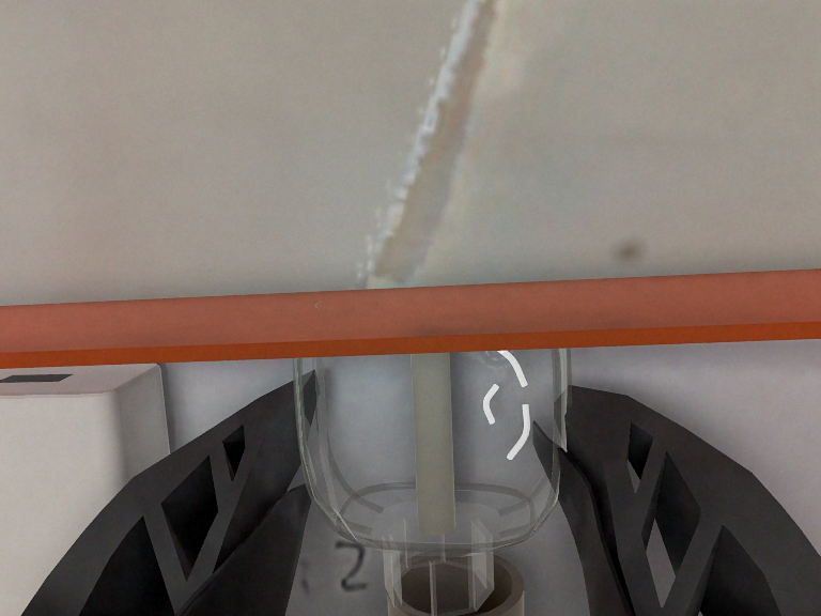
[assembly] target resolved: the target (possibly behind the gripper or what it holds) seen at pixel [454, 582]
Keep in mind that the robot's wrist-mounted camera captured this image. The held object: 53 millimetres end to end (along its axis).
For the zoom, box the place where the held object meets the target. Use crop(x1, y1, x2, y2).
crop(240, 266, 590, 616)
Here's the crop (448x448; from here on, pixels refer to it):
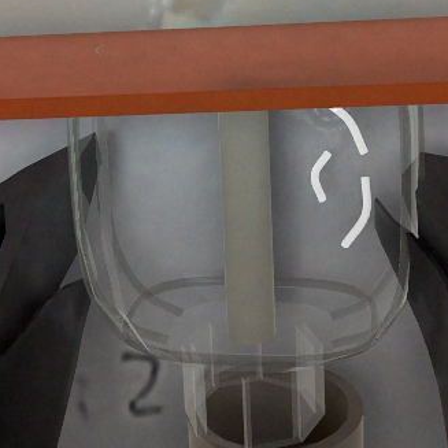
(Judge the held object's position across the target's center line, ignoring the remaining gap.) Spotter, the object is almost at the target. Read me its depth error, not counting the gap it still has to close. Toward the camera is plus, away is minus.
+1.6 mm
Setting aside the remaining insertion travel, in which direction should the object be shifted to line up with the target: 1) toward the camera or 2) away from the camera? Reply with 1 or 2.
2
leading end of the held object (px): (254, 411)
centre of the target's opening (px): (274, 405)
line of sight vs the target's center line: 59°
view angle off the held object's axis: 59°
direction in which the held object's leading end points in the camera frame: [0.04, 0.99, 0.16]
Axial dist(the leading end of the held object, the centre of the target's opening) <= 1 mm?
yes
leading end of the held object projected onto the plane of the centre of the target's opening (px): (254, 412)
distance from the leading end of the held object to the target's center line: 3.3 mm
